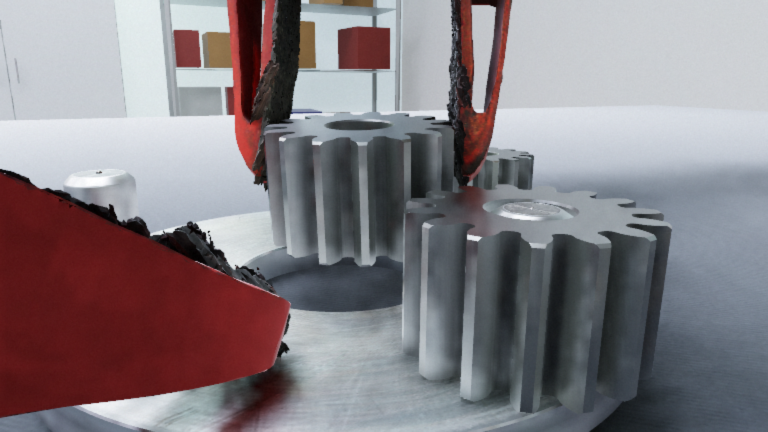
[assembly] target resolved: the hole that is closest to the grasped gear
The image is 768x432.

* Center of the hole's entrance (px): [343, 269]
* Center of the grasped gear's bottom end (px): [362, 231]
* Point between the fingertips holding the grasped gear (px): [364, 183]
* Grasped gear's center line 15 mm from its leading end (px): [360, 169]
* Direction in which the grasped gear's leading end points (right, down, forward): [0.02, 0.95, 0.31]
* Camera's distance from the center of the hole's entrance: 13.9 cm
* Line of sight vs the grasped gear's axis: 70 degrees
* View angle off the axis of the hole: 70 degrees
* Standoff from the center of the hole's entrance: 11.0 mm
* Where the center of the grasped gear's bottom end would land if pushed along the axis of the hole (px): [362, 275]
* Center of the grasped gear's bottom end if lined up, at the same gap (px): [342, 226]
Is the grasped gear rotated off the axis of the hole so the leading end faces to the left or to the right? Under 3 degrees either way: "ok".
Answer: ok
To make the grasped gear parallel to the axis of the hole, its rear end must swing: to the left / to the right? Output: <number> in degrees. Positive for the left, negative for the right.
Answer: -1
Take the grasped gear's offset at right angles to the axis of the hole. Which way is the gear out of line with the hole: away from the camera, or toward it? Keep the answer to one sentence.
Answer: It is out of line toward the camera.
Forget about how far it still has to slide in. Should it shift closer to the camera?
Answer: No
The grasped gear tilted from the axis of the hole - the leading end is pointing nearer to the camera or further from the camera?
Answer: Further
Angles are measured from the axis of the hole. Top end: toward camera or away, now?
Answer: toward
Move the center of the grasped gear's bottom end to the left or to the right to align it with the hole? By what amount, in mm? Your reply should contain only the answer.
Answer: 4.7 mm left
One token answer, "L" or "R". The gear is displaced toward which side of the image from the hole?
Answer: R
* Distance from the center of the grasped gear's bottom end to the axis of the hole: 6.7 mm
